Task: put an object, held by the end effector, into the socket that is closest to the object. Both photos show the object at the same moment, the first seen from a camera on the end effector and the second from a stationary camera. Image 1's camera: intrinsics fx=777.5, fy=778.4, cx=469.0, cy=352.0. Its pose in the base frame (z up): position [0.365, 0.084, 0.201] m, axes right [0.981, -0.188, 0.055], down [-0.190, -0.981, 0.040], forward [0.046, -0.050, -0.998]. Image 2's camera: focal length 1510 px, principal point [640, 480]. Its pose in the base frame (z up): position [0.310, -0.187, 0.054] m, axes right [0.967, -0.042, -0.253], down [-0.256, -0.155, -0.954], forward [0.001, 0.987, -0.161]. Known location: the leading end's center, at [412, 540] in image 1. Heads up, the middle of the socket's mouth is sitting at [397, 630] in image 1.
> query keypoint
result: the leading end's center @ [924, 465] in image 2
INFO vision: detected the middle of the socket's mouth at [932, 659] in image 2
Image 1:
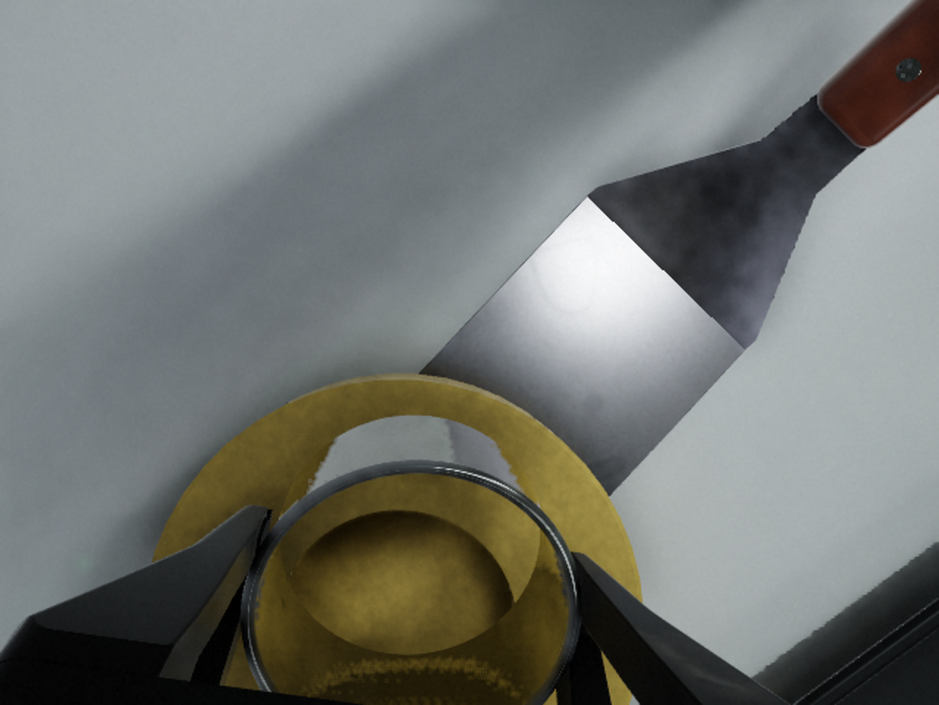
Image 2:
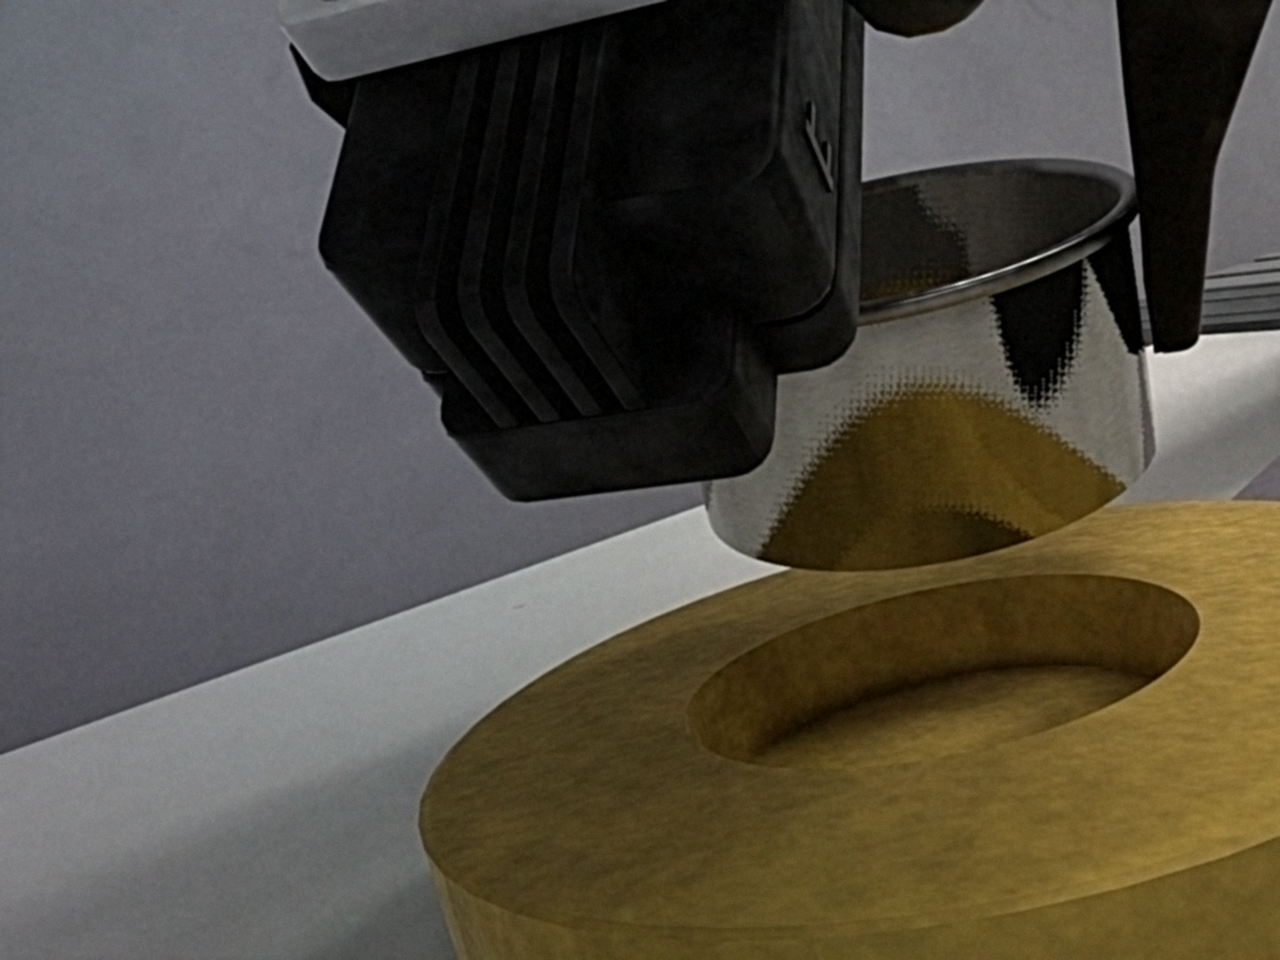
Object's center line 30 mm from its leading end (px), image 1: [414, 607]
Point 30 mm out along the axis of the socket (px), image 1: [392, 680]
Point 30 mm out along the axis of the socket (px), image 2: [879, 438]
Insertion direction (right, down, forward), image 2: [0.25, 0.95, 0.16]
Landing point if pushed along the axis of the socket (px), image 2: [952, 589]
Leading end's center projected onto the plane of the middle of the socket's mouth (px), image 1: [413, 520]

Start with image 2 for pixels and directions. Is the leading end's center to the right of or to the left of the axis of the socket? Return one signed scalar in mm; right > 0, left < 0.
5.0

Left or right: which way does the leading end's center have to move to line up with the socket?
Left

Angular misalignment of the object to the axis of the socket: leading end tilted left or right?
Left

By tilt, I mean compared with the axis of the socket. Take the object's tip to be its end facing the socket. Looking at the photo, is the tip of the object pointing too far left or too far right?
It's pointing too far left.

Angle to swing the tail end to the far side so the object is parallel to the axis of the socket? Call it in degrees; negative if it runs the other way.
11

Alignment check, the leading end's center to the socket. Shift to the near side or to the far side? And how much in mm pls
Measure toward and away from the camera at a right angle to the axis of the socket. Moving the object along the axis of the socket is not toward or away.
Near side, 30.3 mm

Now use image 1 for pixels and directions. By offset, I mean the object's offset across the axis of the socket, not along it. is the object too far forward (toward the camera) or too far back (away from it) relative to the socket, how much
too far forward, 30.6 mm

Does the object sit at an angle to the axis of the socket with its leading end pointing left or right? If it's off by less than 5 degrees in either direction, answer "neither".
neither

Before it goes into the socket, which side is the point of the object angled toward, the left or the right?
It's angled toward the left.
